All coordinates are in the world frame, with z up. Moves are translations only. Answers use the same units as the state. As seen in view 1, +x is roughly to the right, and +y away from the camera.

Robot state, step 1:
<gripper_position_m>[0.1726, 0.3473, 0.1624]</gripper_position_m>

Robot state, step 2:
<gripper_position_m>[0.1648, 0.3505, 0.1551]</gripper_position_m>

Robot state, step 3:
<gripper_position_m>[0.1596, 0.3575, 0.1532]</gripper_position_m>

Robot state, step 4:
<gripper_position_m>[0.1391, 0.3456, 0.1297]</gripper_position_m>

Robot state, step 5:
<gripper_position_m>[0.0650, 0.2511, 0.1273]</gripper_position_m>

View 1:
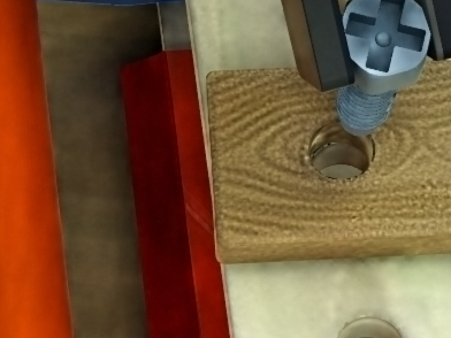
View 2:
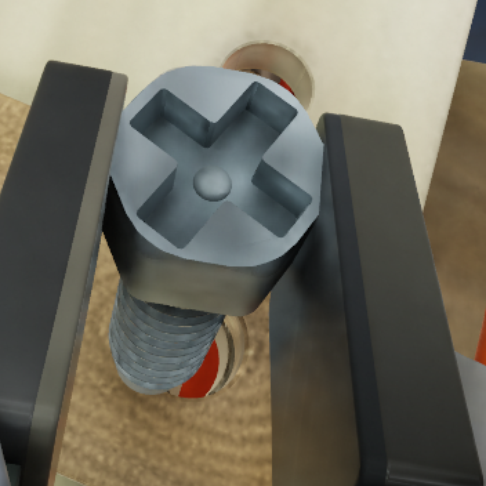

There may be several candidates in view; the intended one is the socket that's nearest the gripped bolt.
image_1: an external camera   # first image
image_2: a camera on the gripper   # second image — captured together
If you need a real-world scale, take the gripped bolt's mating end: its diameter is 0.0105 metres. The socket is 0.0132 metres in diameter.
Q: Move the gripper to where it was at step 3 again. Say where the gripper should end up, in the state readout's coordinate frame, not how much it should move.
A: [0.1596, 0.3575, 0.1532]
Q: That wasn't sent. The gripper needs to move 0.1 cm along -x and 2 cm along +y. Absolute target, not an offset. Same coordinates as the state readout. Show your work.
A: Now at [0.0650, 0.2511, 0.1273]
Move by [-0.0010, 0.0200, 0.0000]
x: 0.0650 - 0.0010 = 0.0640
y: 0.2511 + 0.0200 = 0.2711
z: 0.1273 + 0.0000 = 0.1273
Answer: [0.0640, 0.2711, 0.1273]
